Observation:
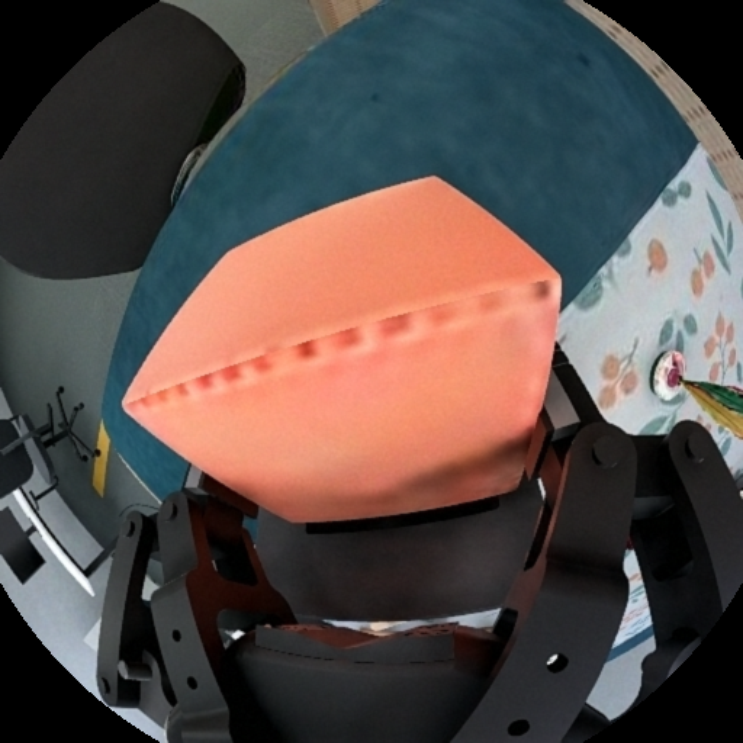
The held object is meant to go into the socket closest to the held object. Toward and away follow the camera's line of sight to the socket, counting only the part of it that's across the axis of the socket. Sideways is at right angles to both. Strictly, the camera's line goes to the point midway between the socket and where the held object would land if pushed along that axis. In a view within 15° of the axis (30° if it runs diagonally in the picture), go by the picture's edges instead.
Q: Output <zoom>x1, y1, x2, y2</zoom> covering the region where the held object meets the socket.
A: <zoom>190, 250, 650, 710</zoom>
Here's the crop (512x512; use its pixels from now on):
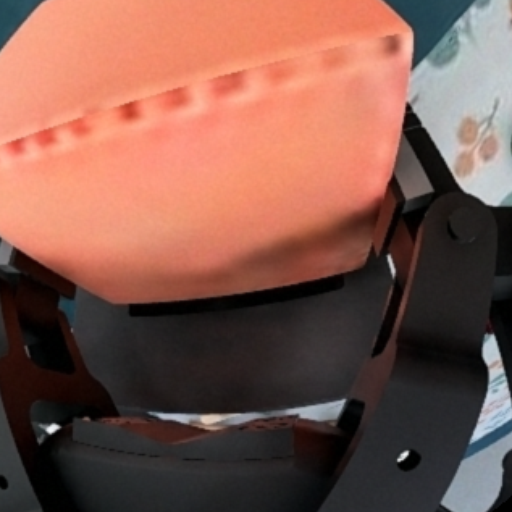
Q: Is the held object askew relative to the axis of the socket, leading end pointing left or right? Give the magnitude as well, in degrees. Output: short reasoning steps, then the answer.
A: Leading end at (223, 195)
50 mm back along its center line: (161, 71)
If it were straight, that would be at (157, 74)
The difference has a component of 4.4 px right
At about 4.68 px/mm, that's 4.4 / 4.68 = 0.9 mm
Its rear end leans asin(0.9 / 50) = 1° that way, so its leading end points left
Answer: Left, 1 degree
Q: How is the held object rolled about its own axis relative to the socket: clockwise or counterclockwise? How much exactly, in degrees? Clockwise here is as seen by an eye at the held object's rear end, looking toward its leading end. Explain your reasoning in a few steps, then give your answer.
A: Across its leading end, its midline runs from (122, 214) to (335, 169)
Matched to the socket, that would run from (122, 214) to (335, 169)
So it's rolled about 0°
Answer: 0 degrees
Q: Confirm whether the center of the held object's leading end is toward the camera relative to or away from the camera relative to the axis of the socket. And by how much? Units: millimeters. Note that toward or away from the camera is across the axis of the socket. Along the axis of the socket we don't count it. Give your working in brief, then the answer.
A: Leading end at (223, 195), socket at (223, 219)
Gap along the axis ≈ 17.8 mm
Pushed straight in, it lands at (236, 219)
Its miss has a component of 6.5 px toward the camera
Scale that way ≈ 2.33 px/mm
Offset = 6.5 / 2.33 = 2.8 mm
Answer: Toward, 2.8 mm
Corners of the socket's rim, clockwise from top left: (140, 168), (302, 129), (345, 287), (128, 317)
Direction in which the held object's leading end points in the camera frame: [0.31, 0.66, 0.69]
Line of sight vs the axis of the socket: 31 degrees
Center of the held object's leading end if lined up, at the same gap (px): (208, 195)
